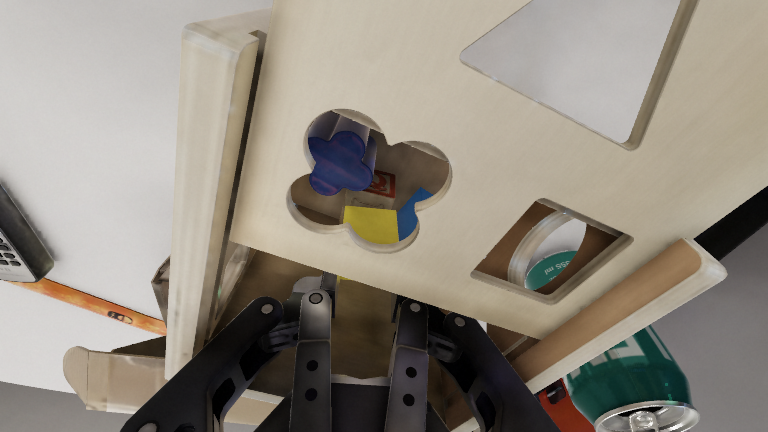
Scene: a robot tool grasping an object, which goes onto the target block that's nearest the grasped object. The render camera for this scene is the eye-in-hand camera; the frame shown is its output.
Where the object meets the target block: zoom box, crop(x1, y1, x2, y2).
crop(300, 170, 410, 280)
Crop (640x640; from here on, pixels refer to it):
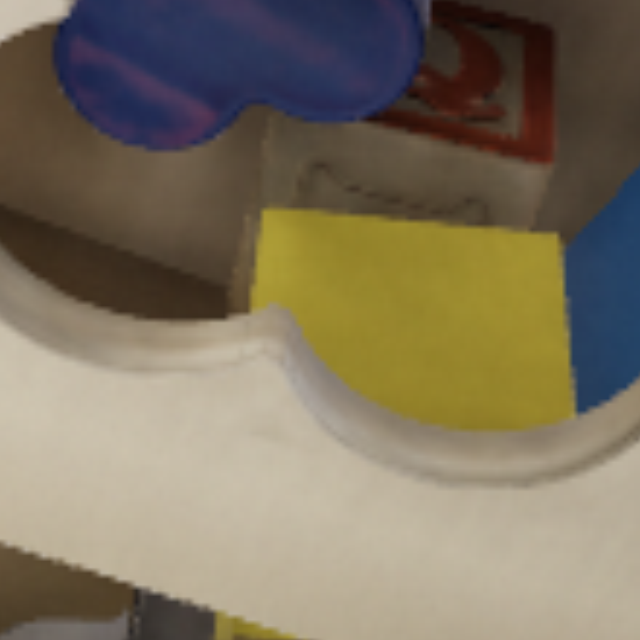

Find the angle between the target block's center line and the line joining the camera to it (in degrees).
36°

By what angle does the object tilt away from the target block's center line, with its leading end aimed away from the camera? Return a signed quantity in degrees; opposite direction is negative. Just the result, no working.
-2

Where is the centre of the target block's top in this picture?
(383, 245)

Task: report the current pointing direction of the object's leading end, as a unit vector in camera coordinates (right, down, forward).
[-0.02, -0.64, 0.77]

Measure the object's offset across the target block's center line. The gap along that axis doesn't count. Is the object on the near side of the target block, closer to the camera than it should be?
No

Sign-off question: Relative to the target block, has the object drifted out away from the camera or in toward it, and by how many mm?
Out away from the camera, 4 mm

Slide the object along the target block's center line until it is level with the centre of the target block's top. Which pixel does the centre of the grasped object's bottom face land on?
(403, 275)

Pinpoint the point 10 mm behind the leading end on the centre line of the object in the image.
(395, 396)

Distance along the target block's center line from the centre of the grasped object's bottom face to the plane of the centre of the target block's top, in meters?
0.010 m

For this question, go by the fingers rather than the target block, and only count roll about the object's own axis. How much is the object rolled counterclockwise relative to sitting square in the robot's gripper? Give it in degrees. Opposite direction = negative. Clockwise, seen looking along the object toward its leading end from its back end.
-2

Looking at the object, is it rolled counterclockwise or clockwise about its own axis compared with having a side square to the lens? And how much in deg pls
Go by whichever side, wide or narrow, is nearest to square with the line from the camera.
Clockwise, 5°

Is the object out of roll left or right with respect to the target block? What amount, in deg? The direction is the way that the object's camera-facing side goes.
Left, 7°

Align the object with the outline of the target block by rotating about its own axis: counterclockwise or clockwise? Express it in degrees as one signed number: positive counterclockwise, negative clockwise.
-7

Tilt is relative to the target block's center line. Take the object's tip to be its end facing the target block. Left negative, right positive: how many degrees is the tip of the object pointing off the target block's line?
-4°

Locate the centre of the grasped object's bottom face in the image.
(396, 330)

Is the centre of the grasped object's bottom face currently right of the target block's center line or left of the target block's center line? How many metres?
Right, 0.002 m
